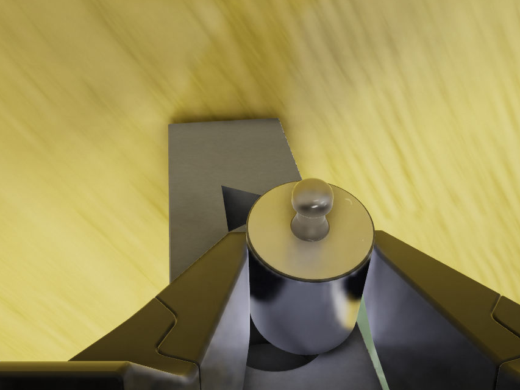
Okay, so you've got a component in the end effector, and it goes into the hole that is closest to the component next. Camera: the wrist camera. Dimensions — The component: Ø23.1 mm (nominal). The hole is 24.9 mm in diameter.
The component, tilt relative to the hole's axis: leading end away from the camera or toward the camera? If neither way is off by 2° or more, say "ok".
Away
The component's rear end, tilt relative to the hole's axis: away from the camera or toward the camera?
Toward
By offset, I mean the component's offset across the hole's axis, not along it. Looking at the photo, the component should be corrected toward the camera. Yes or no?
Yes
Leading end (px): (302, 304)
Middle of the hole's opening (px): (271, 321)
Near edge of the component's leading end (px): (300, 355)
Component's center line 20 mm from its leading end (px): (307, 248)
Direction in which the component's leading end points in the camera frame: [0.04, 0.71, 0.70]
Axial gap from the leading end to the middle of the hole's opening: 0.0025 m
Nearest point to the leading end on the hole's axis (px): (271, 313)
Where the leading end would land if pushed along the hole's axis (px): (302, 312)
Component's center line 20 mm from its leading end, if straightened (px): (309, 231)
